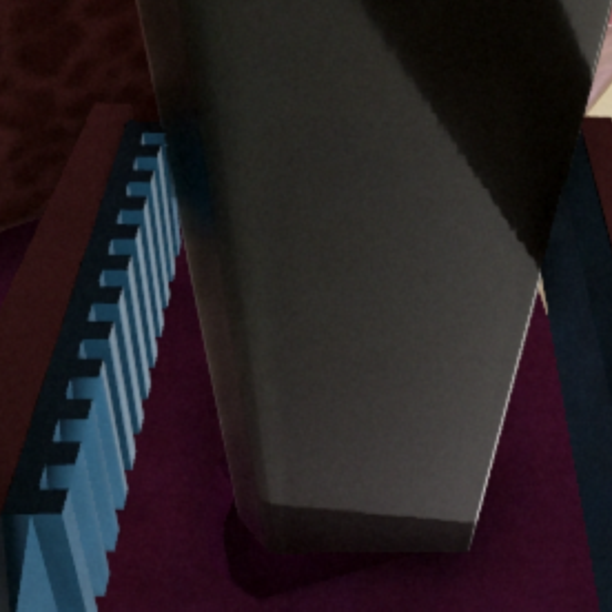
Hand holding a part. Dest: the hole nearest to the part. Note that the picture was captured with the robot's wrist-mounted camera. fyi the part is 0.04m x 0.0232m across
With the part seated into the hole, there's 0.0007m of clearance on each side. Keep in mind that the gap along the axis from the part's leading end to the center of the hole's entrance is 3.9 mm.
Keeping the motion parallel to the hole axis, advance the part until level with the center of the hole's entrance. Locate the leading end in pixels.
(353, 492)
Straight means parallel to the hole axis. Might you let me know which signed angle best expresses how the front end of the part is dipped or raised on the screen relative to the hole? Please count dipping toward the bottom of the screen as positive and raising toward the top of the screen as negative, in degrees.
+13.2°
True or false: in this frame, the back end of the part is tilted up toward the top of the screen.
True
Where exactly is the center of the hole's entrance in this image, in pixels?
(323, 505)
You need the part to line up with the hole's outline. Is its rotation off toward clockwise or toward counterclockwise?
It's off toward clockwise.
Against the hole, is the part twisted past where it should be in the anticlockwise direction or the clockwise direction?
clockwise
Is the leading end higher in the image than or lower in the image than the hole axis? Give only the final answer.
Higher
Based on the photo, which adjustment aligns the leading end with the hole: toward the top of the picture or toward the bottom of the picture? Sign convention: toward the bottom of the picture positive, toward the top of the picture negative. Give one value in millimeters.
2.5
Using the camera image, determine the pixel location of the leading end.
(353, 488)
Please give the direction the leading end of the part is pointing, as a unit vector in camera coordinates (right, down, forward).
[-0.10, 0.61, 0.79]
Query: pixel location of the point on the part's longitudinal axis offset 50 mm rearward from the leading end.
(357, 348)
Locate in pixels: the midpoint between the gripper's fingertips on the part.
(358, 180)
